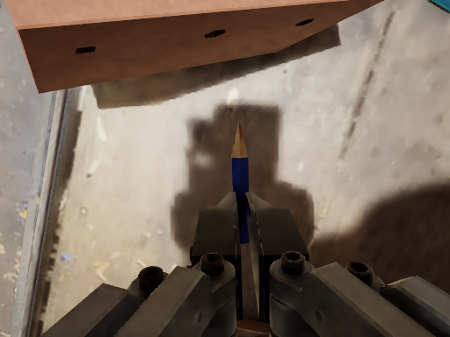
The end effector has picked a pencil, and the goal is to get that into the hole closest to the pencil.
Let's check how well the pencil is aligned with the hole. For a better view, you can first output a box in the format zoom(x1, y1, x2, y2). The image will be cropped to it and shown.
zoom(70, 0, 330, 260)
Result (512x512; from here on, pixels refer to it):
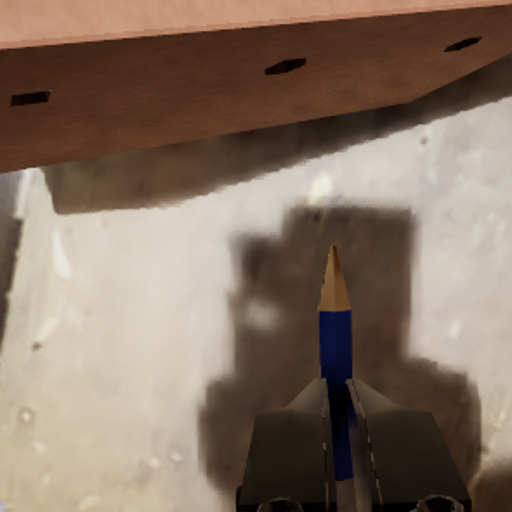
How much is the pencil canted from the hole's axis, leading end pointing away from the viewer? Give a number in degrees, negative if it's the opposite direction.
-1
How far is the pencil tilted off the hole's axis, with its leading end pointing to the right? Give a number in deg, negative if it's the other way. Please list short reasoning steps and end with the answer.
Leading end at x=333, y=245
50 mm back along its center line: x=338, y=465
If it were straight, that would be at x=387, y=461
The difference has a component of 49.1 px to the left
At about 4.42 px/mm, that's 49.1 / 4.42 = 11.1 mm
Its tail end leans asin(11.1 / 50) = 13° that way, so its leading end points to the right
Answer: 13
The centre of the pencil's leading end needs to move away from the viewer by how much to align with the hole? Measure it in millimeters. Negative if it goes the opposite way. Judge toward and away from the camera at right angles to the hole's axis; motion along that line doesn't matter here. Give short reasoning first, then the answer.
Leading end at x=333, y=245, hole at x=285, y=66
Gap along the axis ≈ 34.5 mm
Pushed straight in, it lands at x=291, y=78
Its miss has a component of 12.3 px away from the viewer
Scale that way ≈ 1.26 px/mm
Offset = 12.3 / 1.26 = 9.8 mm
Answer: -9.8
